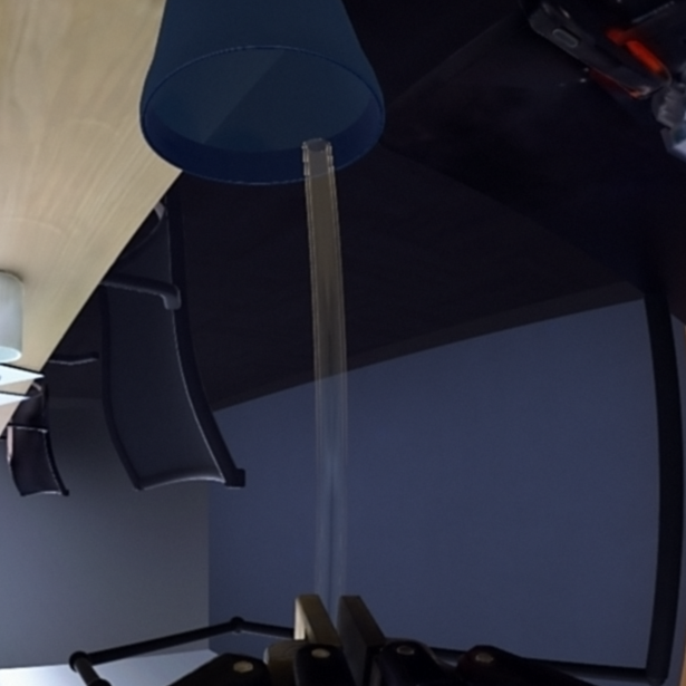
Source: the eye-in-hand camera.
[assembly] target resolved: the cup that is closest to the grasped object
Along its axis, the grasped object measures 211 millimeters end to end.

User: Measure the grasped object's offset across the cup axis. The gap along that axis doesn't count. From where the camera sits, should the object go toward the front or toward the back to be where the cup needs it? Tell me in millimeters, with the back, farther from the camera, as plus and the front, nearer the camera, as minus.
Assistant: +1.2 mm

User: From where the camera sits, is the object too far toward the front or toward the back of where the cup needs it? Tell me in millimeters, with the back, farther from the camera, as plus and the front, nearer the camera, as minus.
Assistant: -1.2 mm

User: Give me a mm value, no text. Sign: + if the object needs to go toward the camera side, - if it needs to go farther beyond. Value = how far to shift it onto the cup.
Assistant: -1.2

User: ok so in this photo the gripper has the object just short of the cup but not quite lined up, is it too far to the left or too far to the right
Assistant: too far to the right
